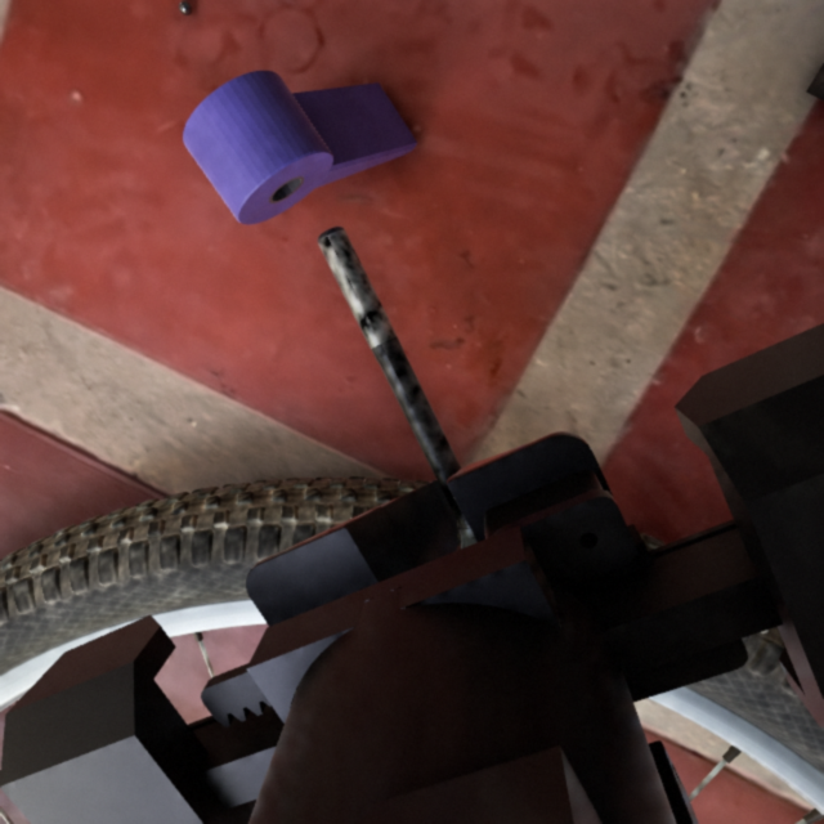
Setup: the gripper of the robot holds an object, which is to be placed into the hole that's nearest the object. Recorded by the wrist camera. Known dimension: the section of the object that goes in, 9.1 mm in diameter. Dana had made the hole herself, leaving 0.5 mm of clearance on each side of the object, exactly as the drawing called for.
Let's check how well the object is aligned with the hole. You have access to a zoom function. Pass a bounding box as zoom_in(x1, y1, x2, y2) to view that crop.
zoom_in(240, 160, 450, 370)
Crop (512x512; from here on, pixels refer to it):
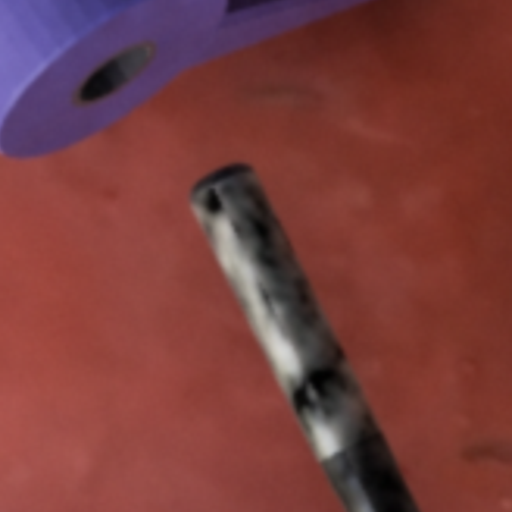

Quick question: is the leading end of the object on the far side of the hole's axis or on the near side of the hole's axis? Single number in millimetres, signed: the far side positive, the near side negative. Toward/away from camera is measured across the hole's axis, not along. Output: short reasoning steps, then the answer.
Leading end at [217, 177], hole at [114, 74]
Gap along the axis ≈ 16.3 mm
Pushed straight in, it lands at [142, 65]
Its miss has a component of 8.9 px to the far side
Scale that way ≈ 2.56 px/mm
Offset = 8.9 / 2.56 = 3.5 mm
So: 3.5

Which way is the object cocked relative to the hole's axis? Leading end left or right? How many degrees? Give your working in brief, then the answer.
Leading end at [217, 177]
30 mm back along its center line: [324, 393]
If it were straight, that would be at [353, 376]
The difference has a component of 32.9 px left
At about 7.79 px/mm, that's 32.9 / 7.79 = 4.2 mm
Its back end leans asin(4.2 / 30) = 8° that way, so its leading end points right
So: Right, 8 degrees

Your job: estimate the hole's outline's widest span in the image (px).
84 px

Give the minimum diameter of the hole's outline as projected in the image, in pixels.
27 px

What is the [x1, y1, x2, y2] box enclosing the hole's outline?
[78, 47, 149, 100]

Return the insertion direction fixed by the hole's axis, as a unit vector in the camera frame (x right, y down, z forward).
[-0.57, -0.82, -0.11]

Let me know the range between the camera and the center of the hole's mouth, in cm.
18.9 cm

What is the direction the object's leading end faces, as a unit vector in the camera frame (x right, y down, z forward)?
[-0.44, -0.89, -0.09]

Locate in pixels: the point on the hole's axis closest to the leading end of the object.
[191, 188]
